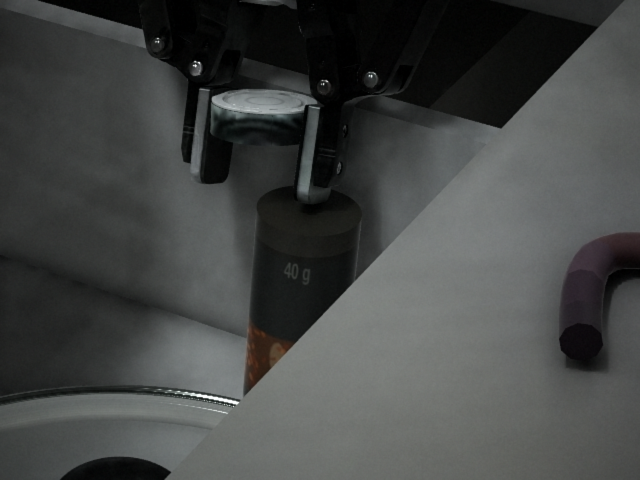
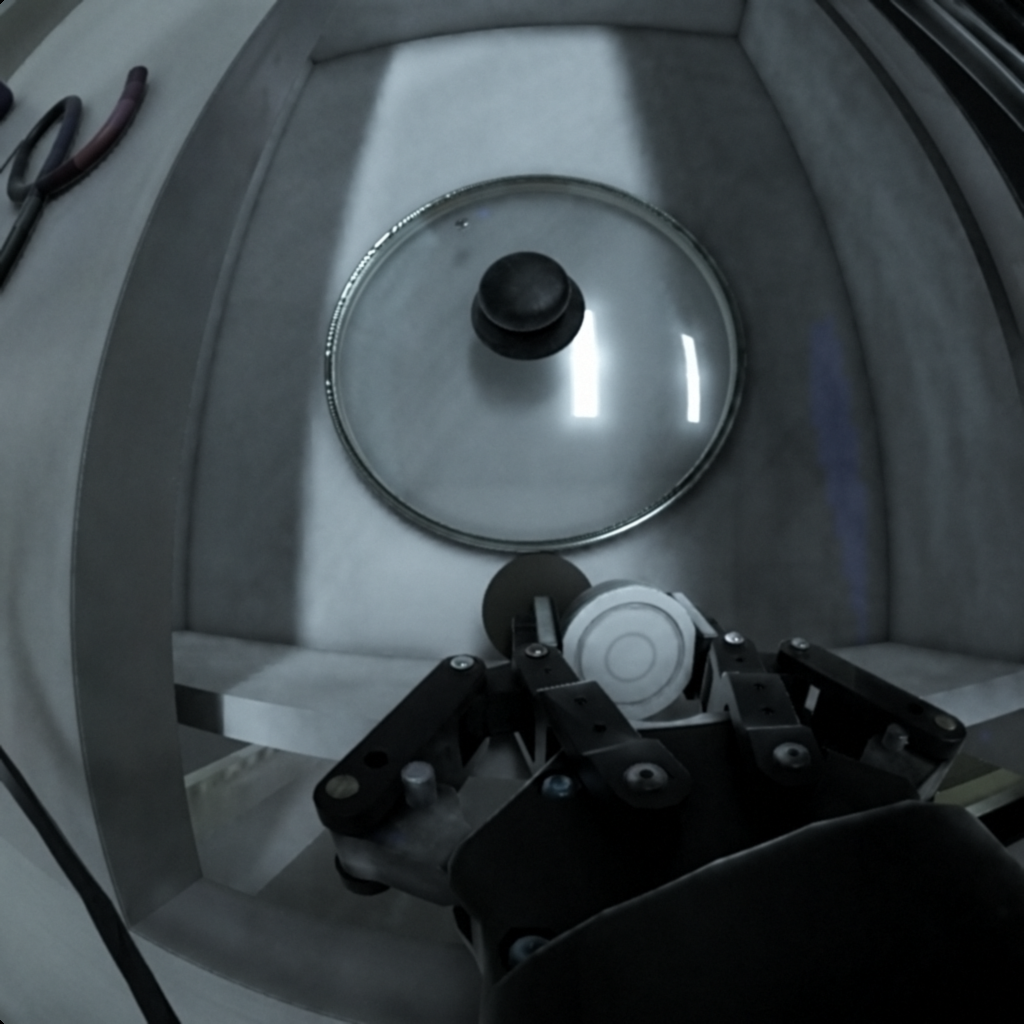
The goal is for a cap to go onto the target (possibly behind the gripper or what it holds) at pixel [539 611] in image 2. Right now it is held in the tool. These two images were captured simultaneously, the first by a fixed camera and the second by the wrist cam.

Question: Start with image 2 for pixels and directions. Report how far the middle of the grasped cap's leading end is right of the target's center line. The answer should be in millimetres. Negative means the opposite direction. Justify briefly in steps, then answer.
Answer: Leading end at (620, 643), target at (539, 611)
Gap along the axis ≈ 21.6 mm
Pushed straight on, it lands at (613, 635)
Its miss has a component of 74.1 px right
Scale that way ≈ 2.9 px/mm
Offset = 74.1 / 2.9 = 25.6 mm
=> +25.6

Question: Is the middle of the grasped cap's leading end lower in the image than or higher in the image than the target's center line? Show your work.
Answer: Leading end at (620, 643), target at (539, 611)
Gap along the axis ≈ 21.6 mm
Pushed straight on, it lands at (613, 635)
Its miss has a component of 24.7 px down in the image
Scale that way ≈ 2.87 px/mm
Offset = 24.7 / 2.87 = 8.6 mm
=> lower

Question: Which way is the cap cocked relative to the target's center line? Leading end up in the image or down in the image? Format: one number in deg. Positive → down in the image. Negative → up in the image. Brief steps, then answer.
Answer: Leading end at (620, 643)
10 mm back along its center line: (628, 654)
If it were straight, that would be at (624, 648)
The difference has a component of 6.4 px down in the image
At about 3.46 px/mm, that's 6.4 / 3.46 = 1.8 mm
Its rear end leans asin(1.8 / 10) = 10° that way, so its leading end points up in the image
=> -10

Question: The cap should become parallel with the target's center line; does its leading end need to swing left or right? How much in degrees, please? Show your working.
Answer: Leading end at (620, 643)
10 mm back along its center line: (628, 654)
If it were straight, that would be at (624, 648)
The difference has a component of 4.3 px right
At about 3.49 px/mm, that's 4.3 / 3.49 = 1.2 mm
Its rear end leans asin(1.2 / 10) = 7° that way, so its leading end points left
=> right, 7°
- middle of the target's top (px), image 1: (309, 209)
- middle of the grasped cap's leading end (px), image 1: (263, 133)
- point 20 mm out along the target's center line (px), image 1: (313, 163)
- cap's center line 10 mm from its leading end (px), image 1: (264, 107)
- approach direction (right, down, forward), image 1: [-0.09, 0.87, 0.49]
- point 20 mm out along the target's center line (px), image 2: (536, 616)
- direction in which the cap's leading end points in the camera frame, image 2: [-0.02, -0.06, 1.00]
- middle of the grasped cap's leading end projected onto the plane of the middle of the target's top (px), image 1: (259, 183)

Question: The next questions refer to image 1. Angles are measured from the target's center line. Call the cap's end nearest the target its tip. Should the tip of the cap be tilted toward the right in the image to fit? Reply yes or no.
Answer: no

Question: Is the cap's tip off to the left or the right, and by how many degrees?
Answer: The right, 2°
